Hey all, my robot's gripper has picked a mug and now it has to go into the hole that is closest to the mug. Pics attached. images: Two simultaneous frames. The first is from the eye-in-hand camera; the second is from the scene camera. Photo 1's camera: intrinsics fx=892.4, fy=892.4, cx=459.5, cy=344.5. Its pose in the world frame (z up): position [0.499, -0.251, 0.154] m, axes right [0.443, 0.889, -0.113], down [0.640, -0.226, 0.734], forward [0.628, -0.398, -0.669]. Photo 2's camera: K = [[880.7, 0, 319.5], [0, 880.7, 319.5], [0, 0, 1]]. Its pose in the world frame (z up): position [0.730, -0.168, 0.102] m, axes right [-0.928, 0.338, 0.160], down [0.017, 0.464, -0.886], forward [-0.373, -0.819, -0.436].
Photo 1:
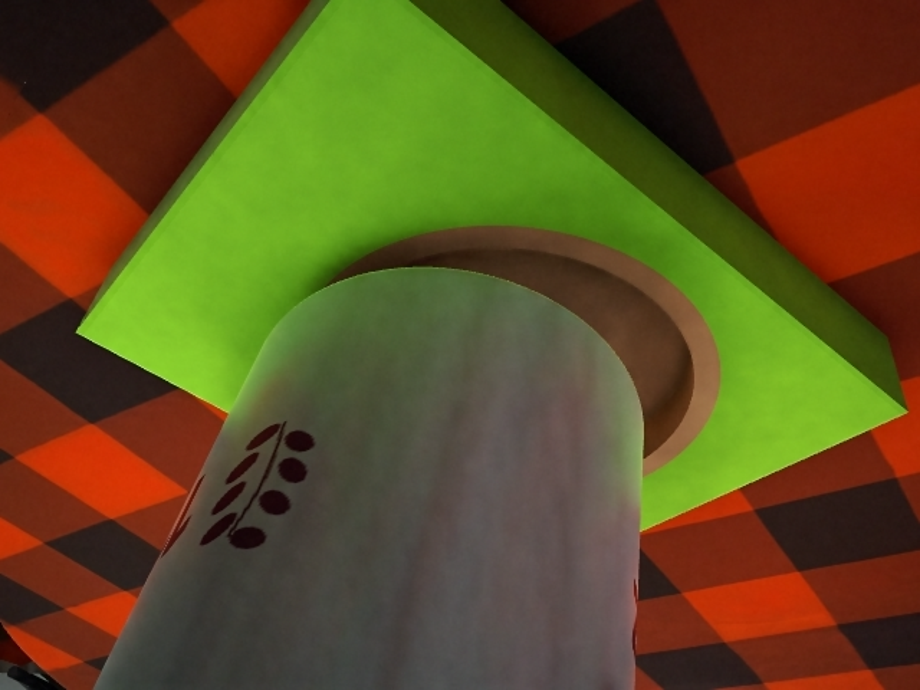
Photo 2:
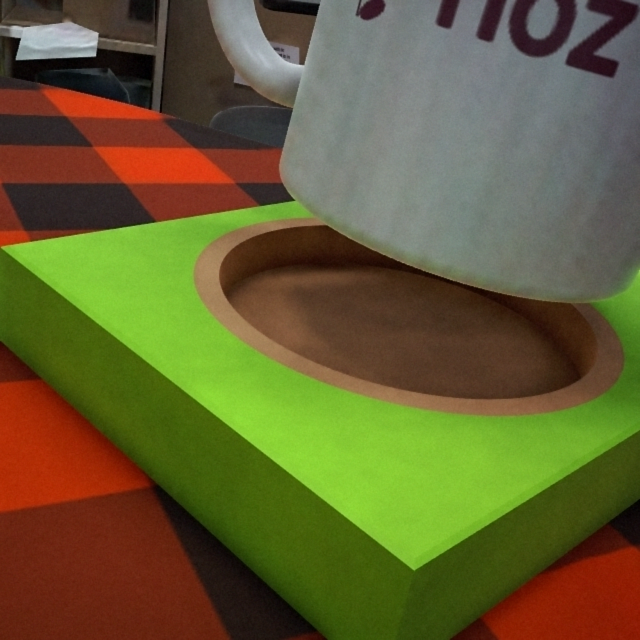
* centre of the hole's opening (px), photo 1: x=502, y=387
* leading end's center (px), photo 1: x=445, y=415
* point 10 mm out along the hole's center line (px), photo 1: x=499, y=422
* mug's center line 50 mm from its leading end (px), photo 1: x=397, y=624
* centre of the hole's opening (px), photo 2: x=407, y=296
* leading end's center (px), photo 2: x=450, y=225
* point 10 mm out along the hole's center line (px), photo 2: x=416, y=256
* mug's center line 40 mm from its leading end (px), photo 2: x=510, y=50
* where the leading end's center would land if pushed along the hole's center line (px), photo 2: x=436, y=283
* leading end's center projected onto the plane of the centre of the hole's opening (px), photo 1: x=454, y=364
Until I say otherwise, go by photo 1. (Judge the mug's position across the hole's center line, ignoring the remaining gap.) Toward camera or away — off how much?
6.1 mm toward the camera.
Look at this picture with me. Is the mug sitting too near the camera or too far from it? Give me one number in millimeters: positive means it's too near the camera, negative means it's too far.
+6.1 mm
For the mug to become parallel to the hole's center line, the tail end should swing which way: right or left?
right
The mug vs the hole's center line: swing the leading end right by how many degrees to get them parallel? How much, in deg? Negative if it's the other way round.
-3
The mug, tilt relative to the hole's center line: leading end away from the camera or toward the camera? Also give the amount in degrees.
away, 5 deg
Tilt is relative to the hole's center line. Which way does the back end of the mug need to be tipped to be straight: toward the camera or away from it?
The back end needs to be tipped away from the camera.
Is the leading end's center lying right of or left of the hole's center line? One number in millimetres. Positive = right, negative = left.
-11.6
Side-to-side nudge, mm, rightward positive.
11.6 mm
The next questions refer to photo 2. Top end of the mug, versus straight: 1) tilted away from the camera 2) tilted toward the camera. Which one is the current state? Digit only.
1
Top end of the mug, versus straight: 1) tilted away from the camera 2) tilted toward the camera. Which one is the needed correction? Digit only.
2
